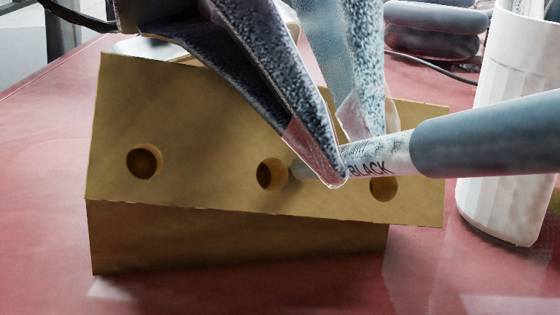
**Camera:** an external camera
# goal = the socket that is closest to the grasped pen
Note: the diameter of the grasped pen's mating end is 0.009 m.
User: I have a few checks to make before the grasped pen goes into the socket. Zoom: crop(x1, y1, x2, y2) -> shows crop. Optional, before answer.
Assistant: crop(240, 110, 370, 240)
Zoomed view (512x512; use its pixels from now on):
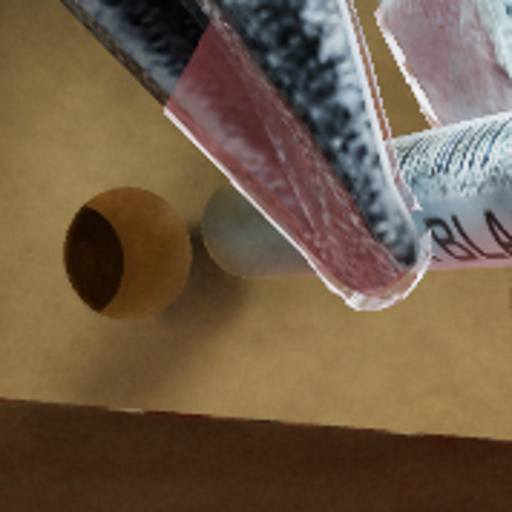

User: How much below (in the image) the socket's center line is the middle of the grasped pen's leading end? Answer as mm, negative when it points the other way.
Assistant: -0.8

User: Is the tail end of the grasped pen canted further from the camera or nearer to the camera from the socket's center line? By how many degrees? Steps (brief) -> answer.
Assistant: If it were straight, the grasped pen would be seen about 21° from end-on
It's seen about 20° from end-on
Its tail end leans 21 - 20 = 1° nearer to the camera, so its leading end points further from the camera
Final answer: 1° nearer

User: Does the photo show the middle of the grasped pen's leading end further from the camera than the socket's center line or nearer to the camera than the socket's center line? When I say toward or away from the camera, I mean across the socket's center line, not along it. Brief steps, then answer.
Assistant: Leading end at [248, 226], socket at [128, 253]
Gap along the axis ≈ 2.2 mm
Pushed straight in, it lands at [239, 228]
Its miss has a component of 113.4 px further from the camera
Scale that way ≈ 11.37 px/mm
Offset = 113.4 / 11.37 = 10.0 mm
Final answer: further

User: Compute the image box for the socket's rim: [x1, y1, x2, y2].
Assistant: [64, 187, 191, 320]

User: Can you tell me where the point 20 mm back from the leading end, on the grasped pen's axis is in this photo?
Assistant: [337, 214]

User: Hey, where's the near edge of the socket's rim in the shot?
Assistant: [64, 262]

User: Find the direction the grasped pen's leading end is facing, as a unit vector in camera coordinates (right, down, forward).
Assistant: [-0.29, 0.06, 0.95]

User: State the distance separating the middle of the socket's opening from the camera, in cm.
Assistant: 18.4 cm

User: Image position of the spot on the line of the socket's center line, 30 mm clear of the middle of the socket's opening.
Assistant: [258, 236]

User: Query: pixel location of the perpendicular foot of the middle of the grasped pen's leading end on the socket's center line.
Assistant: [136, 252]
